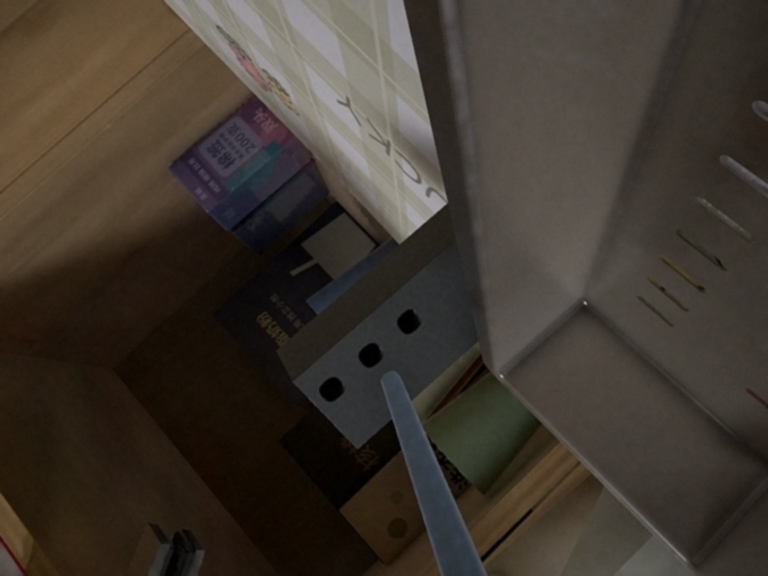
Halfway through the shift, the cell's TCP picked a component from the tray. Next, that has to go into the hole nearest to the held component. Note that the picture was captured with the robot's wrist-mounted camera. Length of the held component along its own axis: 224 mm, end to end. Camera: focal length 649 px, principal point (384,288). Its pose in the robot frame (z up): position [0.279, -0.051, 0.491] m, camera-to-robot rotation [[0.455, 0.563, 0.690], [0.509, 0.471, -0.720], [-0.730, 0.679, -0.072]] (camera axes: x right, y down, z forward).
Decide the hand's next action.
Tilt the component's tail end 12° right, pivoting on its leading end. Move the component 2.7 mm right and 3.2 mm down in the image. Then guide it straight in.
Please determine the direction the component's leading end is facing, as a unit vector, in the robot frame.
[0.44, -0.89, -0.15]
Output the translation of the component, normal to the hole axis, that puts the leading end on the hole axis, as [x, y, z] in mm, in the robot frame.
[4.0, 1.3, -0.1]
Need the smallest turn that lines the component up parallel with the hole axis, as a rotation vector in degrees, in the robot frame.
[-8, -3, -8]
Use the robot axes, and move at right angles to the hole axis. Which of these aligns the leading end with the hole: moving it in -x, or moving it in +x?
+x
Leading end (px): (390,379)
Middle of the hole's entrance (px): (370,355)
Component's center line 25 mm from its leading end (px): (407,424)
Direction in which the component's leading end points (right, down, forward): [-0.14, -0.27, 0.95]
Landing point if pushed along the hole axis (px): (362,346)
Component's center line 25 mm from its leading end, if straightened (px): (429,422)
